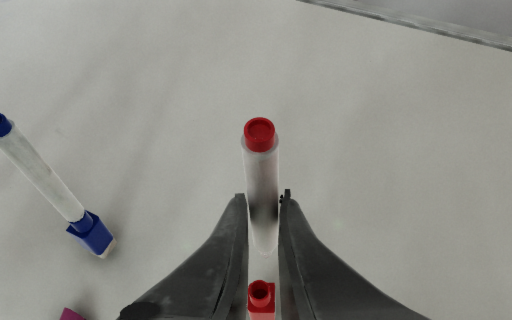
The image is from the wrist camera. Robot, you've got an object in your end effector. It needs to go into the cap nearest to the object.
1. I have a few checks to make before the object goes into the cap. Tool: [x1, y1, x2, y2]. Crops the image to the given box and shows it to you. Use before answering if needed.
[230, 200, 340, 310]
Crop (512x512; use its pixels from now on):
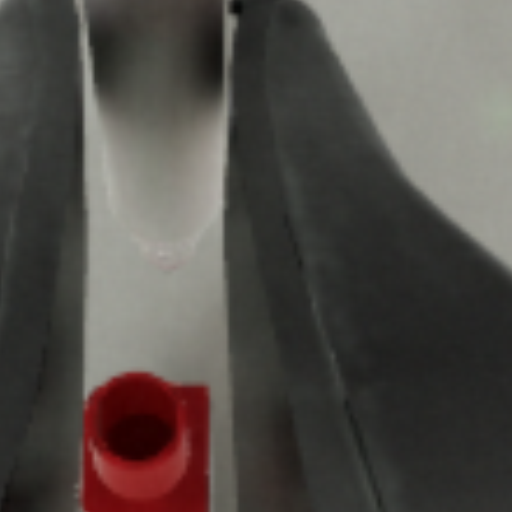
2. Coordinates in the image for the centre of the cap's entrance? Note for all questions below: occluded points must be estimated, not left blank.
(136, 419)
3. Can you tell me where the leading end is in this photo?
(168, 257)
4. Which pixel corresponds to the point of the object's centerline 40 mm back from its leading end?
(157, 59)
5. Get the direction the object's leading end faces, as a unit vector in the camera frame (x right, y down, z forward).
[0.04, 0.53, 0.85]
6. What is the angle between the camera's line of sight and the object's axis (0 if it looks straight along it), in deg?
20 degrees
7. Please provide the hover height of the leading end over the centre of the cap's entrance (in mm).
16.0 mm
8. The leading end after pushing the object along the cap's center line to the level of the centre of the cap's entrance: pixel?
(173, 320)
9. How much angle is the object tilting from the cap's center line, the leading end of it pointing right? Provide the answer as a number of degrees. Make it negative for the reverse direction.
0
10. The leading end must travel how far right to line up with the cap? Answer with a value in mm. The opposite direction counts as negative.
-4.4
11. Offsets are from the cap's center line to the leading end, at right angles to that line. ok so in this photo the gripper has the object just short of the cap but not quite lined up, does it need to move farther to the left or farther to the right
farther to the left
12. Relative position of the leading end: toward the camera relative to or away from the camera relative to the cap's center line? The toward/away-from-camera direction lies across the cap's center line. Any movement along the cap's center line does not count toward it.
away
